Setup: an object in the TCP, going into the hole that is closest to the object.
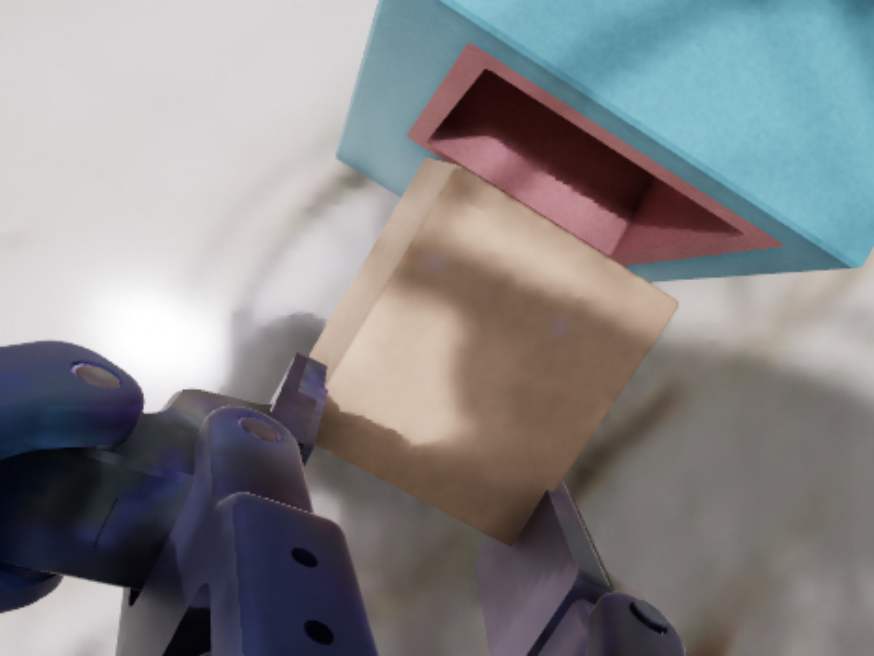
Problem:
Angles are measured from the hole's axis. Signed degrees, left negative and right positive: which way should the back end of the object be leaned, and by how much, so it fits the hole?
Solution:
+2.4°
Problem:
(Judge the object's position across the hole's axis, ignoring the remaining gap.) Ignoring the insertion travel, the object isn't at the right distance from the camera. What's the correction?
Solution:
Bring it closer to the camera.
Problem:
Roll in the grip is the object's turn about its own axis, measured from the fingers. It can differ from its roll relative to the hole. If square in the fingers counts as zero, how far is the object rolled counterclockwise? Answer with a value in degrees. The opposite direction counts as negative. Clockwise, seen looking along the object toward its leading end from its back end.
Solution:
-2.8
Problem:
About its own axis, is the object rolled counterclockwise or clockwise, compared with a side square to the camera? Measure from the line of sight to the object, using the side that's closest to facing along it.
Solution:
clockwise
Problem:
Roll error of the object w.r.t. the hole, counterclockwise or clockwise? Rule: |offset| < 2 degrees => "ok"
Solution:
clockwise
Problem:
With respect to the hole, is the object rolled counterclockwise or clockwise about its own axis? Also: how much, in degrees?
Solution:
clockwise, 2.9 degrees
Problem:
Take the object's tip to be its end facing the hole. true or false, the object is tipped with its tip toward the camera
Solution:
true
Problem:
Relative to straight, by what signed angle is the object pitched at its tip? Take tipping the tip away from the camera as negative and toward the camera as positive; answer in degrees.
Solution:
+11.5°
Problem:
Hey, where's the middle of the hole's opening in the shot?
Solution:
(560, 181)
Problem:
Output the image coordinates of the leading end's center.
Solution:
(537, 219)
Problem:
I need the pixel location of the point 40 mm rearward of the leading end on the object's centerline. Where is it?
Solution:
(422, 404)
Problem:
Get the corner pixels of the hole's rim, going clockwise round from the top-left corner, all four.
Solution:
(485, 67), (746, 234), (609, 256), (425, 142)
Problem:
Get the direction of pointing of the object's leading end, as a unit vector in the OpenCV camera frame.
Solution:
[0.51, -0.84, -0.18]
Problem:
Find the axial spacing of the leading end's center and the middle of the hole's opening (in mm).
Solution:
5 mm
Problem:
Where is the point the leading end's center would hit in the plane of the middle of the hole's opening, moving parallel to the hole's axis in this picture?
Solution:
(551, 195)
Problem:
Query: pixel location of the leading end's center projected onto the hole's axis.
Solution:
(545, 207)
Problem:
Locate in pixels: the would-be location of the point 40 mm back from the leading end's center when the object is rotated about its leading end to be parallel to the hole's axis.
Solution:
(426, 414)
